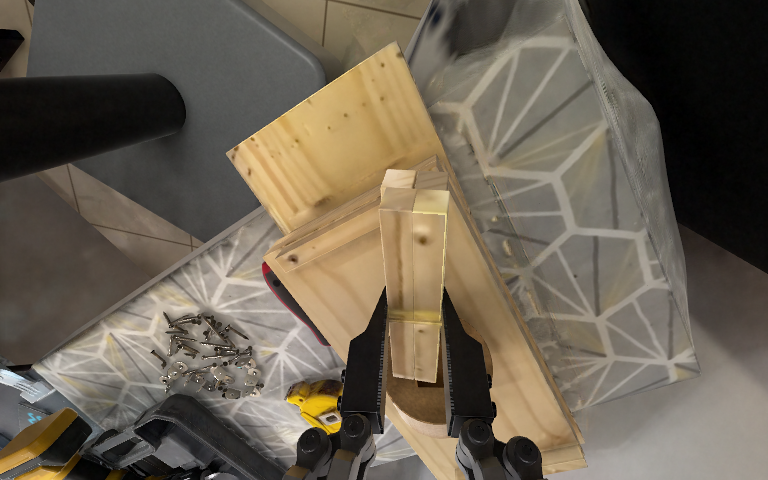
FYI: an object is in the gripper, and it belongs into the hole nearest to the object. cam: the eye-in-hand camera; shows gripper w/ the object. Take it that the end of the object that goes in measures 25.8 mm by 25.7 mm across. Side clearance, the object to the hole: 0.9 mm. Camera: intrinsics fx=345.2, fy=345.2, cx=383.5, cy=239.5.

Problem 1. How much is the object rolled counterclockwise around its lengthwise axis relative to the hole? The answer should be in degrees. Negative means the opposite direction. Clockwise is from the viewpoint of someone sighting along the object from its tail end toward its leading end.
-7.0
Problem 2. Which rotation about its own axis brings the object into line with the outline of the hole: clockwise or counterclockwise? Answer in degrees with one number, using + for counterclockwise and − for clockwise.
7.0
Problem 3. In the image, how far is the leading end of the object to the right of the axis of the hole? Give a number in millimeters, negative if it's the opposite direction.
-10.8
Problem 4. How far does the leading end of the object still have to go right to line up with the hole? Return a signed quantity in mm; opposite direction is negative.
10.8
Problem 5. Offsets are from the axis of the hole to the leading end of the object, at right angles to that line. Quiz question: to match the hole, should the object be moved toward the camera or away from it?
Toward it
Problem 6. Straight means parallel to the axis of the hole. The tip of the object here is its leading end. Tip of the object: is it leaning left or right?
Left.
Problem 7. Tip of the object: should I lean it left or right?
Right.
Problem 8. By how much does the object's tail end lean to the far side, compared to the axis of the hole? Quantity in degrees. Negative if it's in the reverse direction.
10.2
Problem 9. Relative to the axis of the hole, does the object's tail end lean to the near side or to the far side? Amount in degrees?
Far side, 10.2°
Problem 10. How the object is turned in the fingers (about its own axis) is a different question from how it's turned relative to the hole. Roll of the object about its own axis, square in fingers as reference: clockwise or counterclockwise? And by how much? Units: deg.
Clockwise, 7.6°
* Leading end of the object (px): (415,358)
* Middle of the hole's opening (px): (435,362)
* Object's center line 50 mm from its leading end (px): (414,303)
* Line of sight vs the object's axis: 29.6°
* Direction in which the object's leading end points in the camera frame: [0.06, 0.75, 0.66]
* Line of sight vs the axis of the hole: 17.9°
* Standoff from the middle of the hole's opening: 7.6 mm
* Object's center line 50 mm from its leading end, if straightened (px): (405,321)
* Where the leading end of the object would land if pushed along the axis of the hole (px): (416,362)
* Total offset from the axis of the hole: 10.9 mm
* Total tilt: 12.2°
